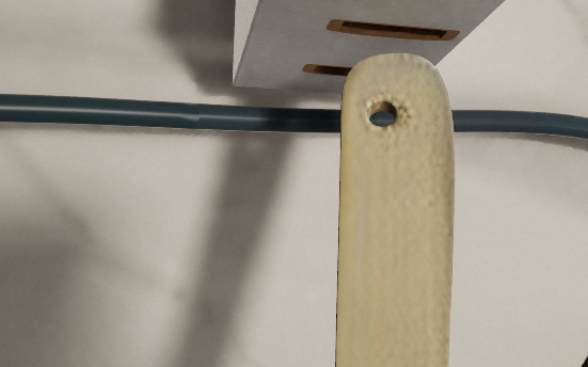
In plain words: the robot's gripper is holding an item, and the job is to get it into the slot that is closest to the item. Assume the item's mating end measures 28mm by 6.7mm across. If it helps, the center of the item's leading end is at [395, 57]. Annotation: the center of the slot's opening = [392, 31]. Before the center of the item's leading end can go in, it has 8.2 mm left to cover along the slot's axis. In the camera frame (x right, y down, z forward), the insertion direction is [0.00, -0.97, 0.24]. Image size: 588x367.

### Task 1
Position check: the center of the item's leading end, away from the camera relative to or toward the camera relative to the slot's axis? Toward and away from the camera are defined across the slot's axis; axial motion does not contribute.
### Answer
Toward
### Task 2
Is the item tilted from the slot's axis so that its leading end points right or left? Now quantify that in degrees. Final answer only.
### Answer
0 deg
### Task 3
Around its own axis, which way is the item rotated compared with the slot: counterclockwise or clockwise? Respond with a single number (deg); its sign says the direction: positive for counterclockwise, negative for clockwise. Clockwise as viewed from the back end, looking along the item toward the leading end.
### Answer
16
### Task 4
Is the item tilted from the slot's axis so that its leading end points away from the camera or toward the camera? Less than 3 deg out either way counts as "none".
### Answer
Away
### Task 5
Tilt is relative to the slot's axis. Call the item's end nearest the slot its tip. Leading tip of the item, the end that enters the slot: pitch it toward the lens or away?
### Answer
Toward the lens
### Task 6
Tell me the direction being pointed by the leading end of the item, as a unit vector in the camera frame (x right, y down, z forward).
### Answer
[0.01, -0.90, 0.44]
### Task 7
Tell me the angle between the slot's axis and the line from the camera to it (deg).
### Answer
69 deg
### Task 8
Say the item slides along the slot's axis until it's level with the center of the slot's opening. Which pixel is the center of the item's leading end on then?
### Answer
[394, 27]
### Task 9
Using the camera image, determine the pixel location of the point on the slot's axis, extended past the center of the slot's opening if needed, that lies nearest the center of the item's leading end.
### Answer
[393, 60]
